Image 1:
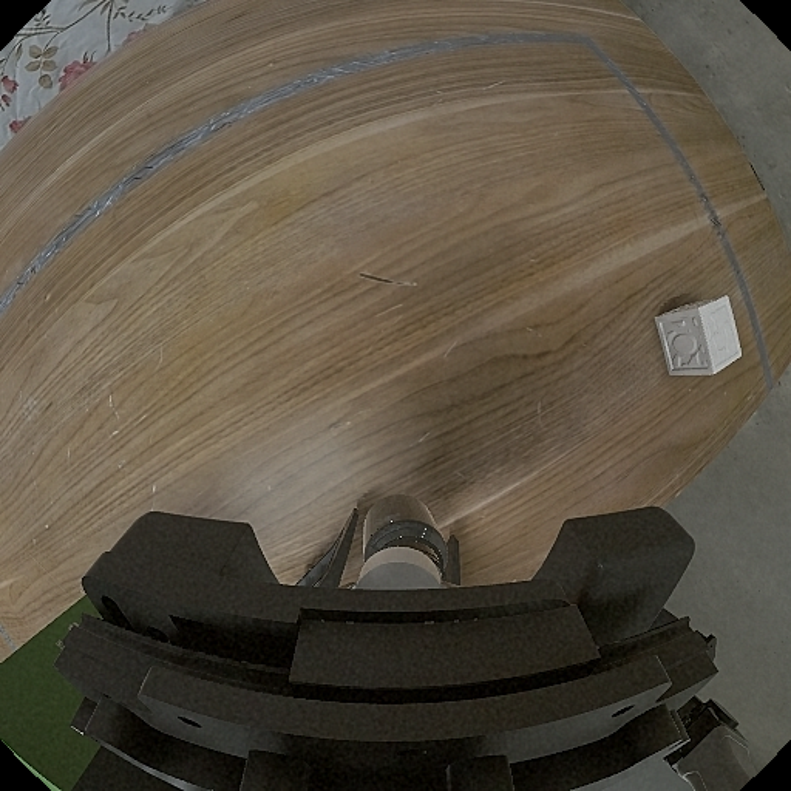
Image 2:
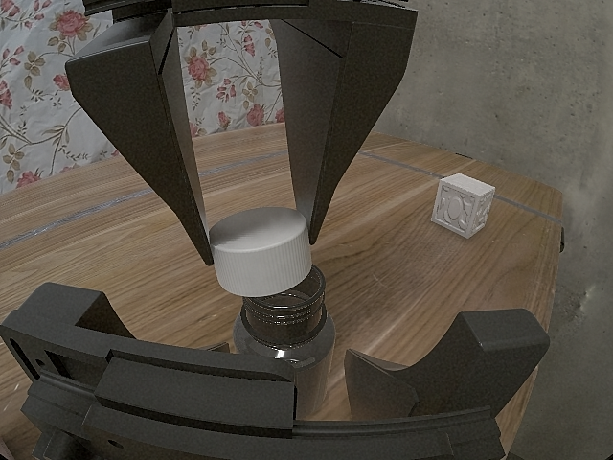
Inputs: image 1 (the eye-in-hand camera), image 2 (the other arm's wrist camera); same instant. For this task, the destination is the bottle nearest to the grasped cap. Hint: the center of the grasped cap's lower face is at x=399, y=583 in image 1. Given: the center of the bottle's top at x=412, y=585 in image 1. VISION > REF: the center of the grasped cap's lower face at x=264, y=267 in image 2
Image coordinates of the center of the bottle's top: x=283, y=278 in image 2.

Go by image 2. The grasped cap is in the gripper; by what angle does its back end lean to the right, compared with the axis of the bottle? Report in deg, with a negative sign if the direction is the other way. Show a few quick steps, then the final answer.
Leading end at x=264, y=267
10 mm back along its center line: x=259, y=245
If it were straight, that would be at x=263, y=246
The difference has a component of 3.6 px to the left
At about 2.66 px/mm, that's 3.6 / 2.66 = 1.4 mm
Its back end leans asin(1.4 / 10) = 8° that way, so its leading end points to the right
So: -8

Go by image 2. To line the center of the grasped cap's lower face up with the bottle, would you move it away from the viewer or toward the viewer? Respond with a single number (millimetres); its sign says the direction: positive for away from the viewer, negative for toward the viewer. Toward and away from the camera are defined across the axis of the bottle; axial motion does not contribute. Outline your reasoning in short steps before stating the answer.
Image 2: leading end at x=264, y=267, bottle at x=283, y=278
Image 1: leading end at x=399, y=583, bottle at x=412, y=585
Let g be the gap along the axis, d the offset away from image 2's camera, and s the offset to the right in image 2
s ≈ -7.4 mm
In image 2 it looks 4.3 mm out along the axis: 0.78 g + 0.62 d + 0.02 s = 4.3
In image 1 it looks -2.5 mm out along the axis: 0.54 g - 0.77 d + 0.35 s = -2.5
Solving: g = 3.7 mm, d = 2.5 mm
So: -2.5

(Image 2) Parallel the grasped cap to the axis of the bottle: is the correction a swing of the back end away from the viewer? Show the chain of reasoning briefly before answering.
Leading end at x=264, y=267
10 mm back along its center line: x=259, y=245
If it were straight, that would be at x=263, y=246
The difference has a component of 1.1 px away from the viewer
At about 1.43 px/mm, that's 1.1 / 1.43 = 0.8 mm
Its back end leans asin(0.8 / 10) = 5° that way, so its leading end points toward the viewer
So: no
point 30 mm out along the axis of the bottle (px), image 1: x=422, y=622
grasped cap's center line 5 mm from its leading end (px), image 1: x=399, y=587
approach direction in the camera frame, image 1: [-0.08, -0.03, 1.00]
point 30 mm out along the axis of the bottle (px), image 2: x=283, y=209
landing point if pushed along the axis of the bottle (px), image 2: x=264, y=275
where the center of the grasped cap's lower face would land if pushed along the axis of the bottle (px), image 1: x=398, y=579
